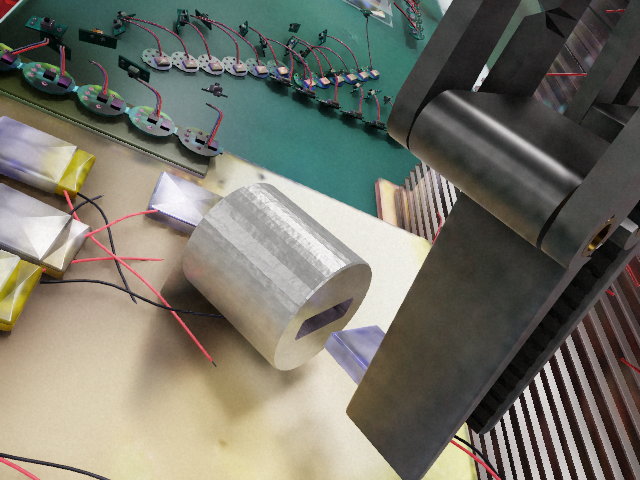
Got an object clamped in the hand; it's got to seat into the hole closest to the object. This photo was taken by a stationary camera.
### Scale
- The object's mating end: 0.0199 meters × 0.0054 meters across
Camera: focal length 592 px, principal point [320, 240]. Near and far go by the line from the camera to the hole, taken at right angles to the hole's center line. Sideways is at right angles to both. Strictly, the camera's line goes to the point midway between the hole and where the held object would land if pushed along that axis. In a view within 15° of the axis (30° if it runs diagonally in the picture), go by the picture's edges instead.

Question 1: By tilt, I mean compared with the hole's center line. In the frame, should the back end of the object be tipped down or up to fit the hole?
up

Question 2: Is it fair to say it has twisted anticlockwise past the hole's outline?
No

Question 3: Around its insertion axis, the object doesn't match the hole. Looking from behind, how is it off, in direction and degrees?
Clockwise by 11°

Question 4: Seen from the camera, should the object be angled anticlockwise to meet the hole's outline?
Yes

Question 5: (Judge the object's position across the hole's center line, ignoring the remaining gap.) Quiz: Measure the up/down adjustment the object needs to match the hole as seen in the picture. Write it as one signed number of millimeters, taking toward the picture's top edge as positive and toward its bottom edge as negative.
-1.2 mm

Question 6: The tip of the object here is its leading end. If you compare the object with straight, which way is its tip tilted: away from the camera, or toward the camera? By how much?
Away from the camera, 6 degrees
